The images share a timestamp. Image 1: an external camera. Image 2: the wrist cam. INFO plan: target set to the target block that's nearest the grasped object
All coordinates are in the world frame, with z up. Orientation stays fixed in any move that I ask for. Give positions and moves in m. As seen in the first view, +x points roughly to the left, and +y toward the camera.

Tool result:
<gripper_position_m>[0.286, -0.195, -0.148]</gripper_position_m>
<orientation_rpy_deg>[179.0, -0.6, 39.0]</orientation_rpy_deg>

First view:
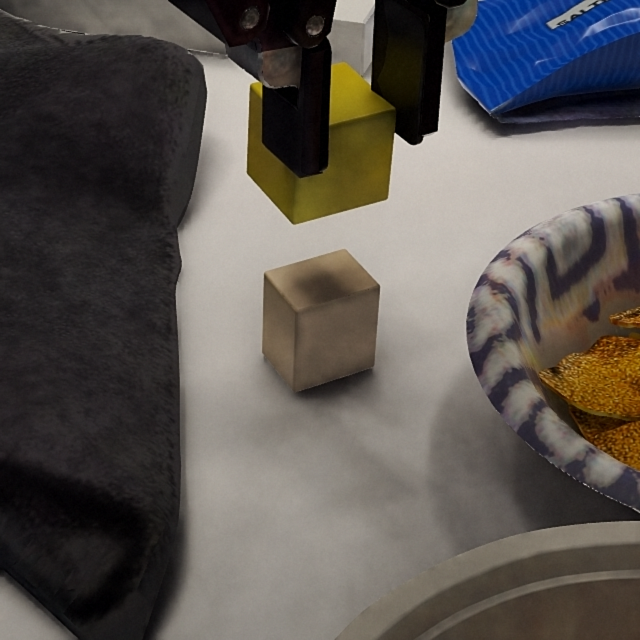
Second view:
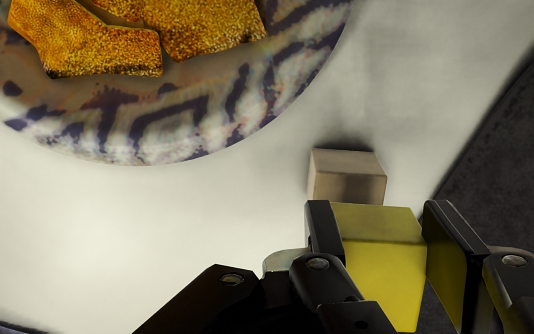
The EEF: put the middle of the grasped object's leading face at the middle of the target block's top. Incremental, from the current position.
[-0.002, 0.003, -0.028]
